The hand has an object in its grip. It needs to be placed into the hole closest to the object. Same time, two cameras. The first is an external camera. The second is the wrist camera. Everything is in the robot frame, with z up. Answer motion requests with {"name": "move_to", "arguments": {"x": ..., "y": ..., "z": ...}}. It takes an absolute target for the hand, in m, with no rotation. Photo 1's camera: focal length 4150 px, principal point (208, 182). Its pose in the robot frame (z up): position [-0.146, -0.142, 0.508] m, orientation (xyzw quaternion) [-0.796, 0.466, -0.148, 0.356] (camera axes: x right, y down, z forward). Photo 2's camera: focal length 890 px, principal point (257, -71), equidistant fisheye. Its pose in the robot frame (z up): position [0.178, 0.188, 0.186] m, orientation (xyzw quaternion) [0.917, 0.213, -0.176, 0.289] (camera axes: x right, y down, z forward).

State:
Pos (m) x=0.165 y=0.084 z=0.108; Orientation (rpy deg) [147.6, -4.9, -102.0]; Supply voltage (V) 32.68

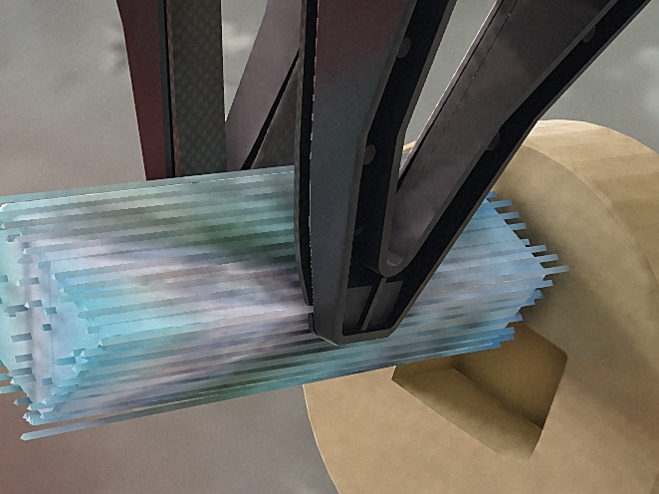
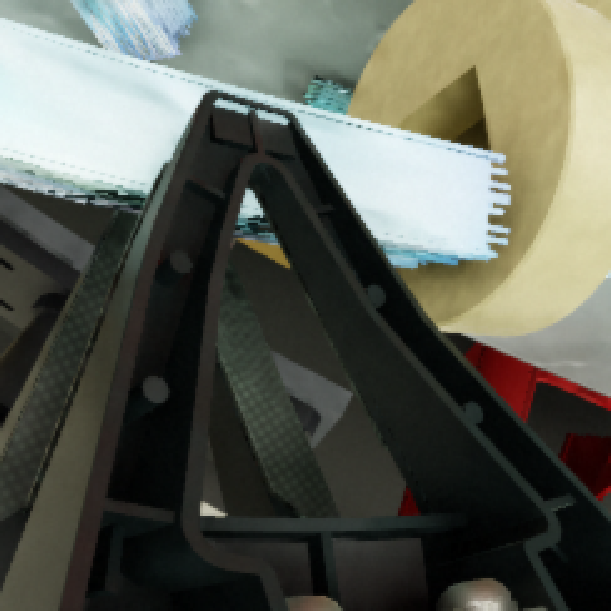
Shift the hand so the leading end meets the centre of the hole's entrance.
{"name": "move_to", "arguments": {"x": 0.156, "y": 0.081, "z": 0.093}}

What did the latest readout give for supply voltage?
32.68 V
